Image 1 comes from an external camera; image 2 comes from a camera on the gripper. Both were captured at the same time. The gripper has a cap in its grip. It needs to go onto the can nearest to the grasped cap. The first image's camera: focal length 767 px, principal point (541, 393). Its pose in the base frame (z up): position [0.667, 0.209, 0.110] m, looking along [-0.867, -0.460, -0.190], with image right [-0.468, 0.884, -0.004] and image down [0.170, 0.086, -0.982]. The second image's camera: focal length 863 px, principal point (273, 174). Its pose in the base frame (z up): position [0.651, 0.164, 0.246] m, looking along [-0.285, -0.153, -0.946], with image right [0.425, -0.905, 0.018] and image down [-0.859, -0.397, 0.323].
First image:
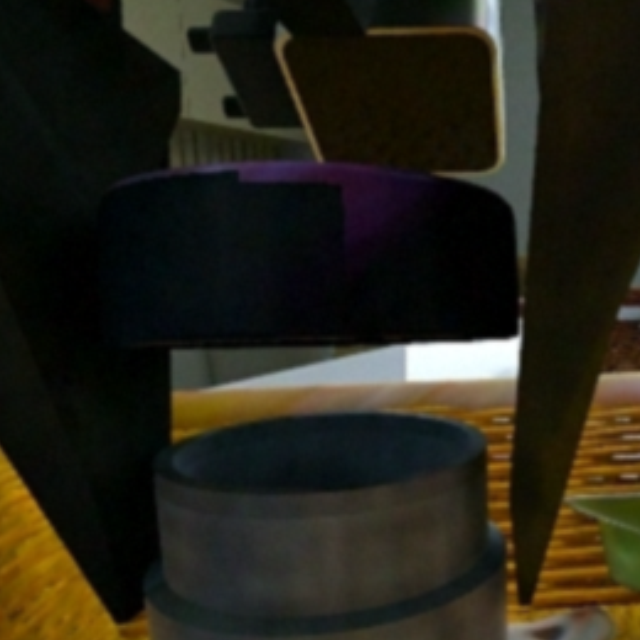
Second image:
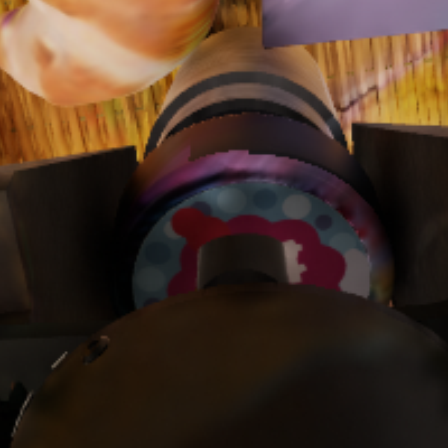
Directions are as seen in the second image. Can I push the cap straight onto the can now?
Not yet. Tilt the cap's tail end 2.1° to the left and 7.8° nearer to the camera, pivoting on its leading end. Shift the cap 1 mm to the left and 3 mm nearer to the camera. Then slide it straight on.
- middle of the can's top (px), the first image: (329, 444)
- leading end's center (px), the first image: (326, 343)
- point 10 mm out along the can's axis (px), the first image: (324, 365)
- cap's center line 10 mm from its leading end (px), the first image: (322, 264)
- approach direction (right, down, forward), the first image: [0.00, 0.98, 0.19]
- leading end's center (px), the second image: (249, 235)
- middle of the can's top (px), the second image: (246, 196)
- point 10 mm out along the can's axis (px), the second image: (245, 215)
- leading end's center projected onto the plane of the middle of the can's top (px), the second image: (250, 211)
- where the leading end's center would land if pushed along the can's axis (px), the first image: (331, 437)

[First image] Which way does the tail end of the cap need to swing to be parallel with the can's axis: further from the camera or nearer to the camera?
nearer

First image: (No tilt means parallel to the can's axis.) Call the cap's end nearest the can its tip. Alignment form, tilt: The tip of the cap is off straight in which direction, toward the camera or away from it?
The tip is off straight by 8.1° toward the camera.
